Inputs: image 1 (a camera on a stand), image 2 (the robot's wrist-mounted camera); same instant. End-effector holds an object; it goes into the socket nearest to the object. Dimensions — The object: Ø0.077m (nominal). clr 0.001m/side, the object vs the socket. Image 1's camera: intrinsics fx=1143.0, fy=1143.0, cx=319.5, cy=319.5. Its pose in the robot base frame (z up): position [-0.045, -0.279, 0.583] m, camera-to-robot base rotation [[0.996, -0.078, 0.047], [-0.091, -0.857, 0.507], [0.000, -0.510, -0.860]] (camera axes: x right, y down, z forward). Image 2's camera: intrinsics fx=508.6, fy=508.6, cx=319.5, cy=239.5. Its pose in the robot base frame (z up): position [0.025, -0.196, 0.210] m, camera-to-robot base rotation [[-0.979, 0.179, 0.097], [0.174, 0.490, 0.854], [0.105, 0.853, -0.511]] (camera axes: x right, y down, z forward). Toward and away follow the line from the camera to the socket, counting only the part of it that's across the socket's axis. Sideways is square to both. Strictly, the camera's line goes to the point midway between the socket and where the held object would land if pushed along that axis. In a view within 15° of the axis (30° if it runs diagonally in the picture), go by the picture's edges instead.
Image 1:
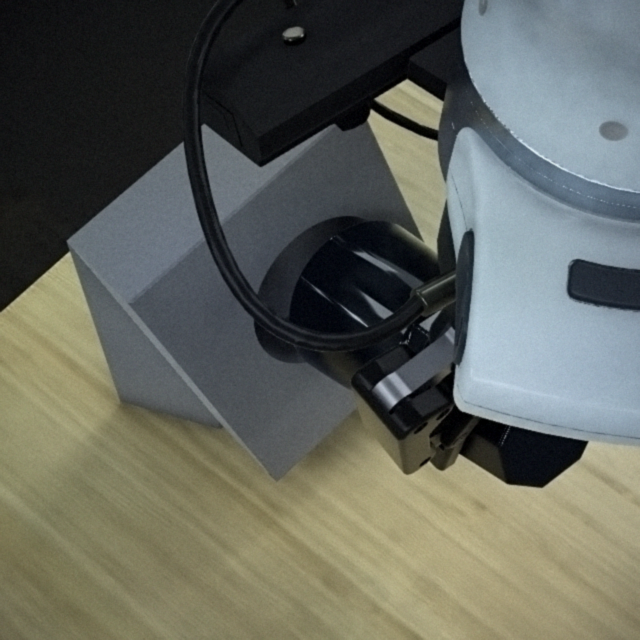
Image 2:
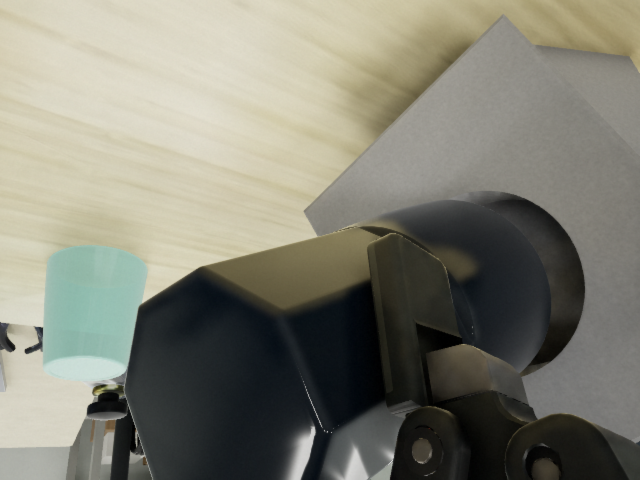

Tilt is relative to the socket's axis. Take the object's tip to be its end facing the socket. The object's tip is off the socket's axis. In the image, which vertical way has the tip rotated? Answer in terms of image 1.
Down

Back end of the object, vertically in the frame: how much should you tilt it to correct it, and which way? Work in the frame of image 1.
2.8°, down

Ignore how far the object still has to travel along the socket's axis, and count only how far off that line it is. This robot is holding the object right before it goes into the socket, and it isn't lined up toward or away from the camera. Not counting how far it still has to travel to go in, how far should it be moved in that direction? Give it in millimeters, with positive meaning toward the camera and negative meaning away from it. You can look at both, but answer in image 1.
+2.8 mm

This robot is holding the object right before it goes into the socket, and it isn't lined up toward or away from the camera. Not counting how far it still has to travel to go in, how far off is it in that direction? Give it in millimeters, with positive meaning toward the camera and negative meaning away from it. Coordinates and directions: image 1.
-2.8 mm

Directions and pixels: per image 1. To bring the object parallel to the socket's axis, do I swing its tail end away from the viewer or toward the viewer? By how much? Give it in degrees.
away, 6.6°

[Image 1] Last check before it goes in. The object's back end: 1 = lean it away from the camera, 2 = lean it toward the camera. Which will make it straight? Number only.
1
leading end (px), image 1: [358, 297]
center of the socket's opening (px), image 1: [323, 291]
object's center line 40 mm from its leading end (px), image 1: [410, 333]
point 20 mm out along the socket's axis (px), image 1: [349, 312]
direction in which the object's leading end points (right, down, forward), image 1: [-0.55, -0.40, 0.73]
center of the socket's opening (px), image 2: [480, 284]
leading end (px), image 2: [448, 295]
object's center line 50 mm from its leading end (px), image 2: [393, 321]
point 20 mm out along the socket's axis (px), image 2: [462, 286]
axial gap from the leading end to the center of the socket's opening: 16.6 mm
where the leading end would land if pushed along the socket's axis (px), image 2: [463, 293]
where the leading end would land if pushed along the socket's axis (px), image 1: [337, 281]

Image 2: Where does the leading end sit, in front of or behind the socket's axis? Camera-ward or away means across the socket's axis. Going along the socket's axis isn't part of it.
behind
